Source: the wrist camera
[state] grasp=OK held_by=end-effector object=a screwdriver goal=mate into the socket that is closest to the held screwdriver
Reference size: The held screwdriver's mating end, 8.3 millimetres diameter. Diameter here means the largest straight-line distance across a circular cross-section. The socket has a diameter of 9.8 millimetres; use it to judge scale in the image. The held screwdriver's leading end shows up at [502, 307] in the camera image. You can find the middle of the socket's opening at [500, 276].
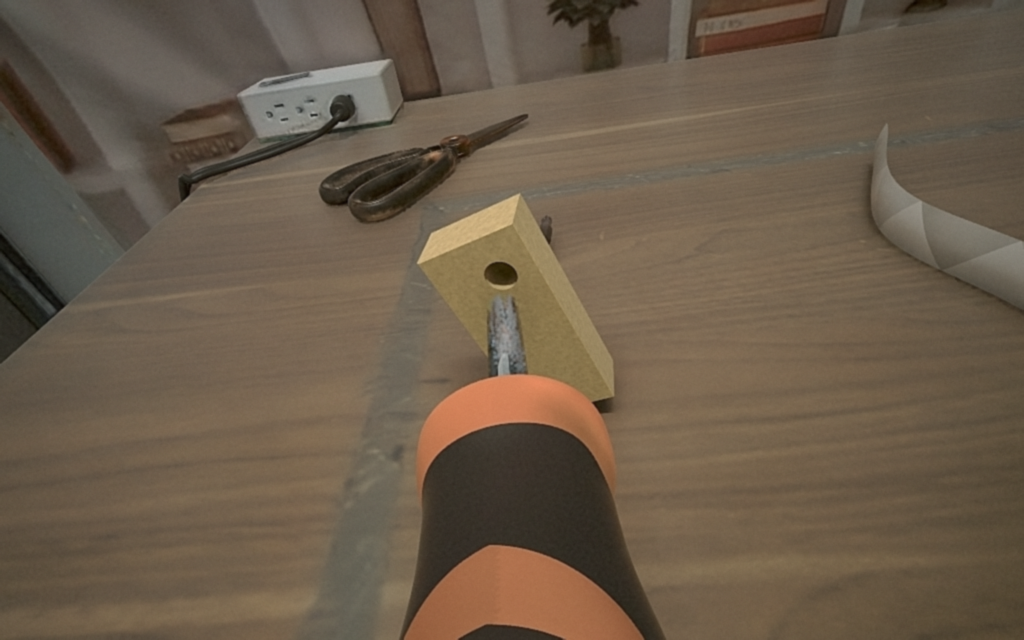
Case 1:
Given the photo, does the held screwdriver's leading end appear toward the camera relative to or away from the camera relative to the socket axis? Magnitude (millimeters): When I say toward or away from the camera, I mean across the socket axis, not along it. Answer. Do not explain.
Toward, 2.9 mm
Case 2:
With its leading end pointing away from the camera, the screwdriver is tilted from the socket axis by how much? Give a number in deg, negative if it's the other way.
12
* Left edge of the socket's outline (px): [484, 272]
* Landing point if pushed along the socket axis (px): [511, 270]
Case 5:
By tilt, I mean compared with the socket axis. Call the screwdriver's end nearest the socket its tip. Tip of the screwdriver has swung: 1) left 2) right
1
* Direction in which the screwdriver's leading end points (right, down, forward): [-0.05, -0.51, 0.86]
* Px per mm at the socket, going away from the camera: 2.8
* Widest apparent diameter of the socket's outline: 34 px
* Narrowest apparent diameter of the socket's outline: 27 px
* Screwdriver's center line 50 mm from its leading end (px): [514, 448]
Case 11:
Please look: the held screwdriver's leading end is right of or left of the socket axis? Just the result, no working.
Right
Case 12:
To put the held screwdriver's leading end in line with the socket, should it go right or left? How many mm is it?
Left, 2.5 mm
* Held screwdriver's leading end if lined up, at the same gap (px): [491, 313]
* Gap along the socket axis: 17.2 mm
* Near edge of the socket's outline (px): [504, 262]
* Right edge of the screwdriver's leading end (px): [518, 310]
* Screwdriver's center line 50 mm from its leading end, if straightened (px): [464, 478]
